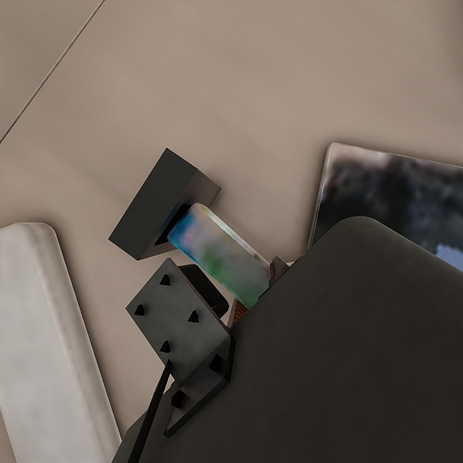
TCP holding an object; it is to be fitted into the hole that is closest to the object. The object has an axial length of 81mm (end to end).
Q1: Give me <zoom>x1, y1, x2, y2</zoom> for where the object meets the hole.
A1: <zoom>90, 110, 300, 320</zoom>
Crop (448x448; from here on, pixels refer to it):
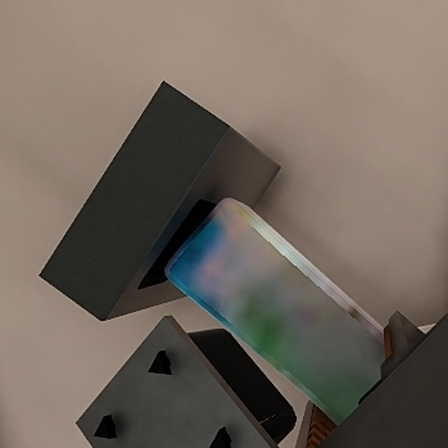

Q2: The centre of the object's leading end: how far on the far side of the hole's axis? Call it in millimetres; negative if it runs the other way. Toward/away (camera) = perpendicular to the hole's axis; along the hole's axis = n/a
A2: 4.1

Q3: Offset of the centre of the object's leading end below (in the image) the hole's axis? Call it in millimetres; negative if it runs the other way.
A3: -6.8

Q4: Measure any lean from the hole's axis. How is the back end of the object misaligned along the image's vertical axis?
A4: Tilted down

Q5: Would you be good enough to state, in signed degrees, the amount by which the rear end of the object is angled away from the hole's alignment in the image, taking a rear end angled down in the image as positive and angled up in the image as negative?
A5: +6°

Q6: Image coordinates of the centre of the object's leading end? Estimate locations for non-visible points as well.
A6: [201, 232]

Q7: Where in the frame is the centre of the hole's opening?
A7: [179, 244]

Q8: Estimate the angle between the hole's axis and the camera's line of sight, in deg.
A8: 75 degrees

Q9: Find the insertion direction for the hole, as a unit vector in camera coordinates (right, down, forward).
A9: [-0.82, -0.57, 0.08]

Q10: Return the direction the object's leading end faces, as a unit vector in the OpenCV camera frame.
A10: [-0.76, -0.65, 0.08]

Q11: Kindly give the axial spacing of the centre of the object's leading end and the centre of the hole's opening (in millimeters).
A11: 2.3 mm

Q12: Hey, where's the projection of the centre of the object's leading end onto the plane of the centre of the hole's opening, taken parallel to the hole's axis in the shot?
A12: [195, 228]

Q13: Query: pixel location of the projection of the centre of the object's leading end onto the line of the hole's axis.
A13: [185, 248]

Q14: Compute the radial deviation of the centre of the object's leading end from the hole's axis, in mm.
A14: 7.9 mm
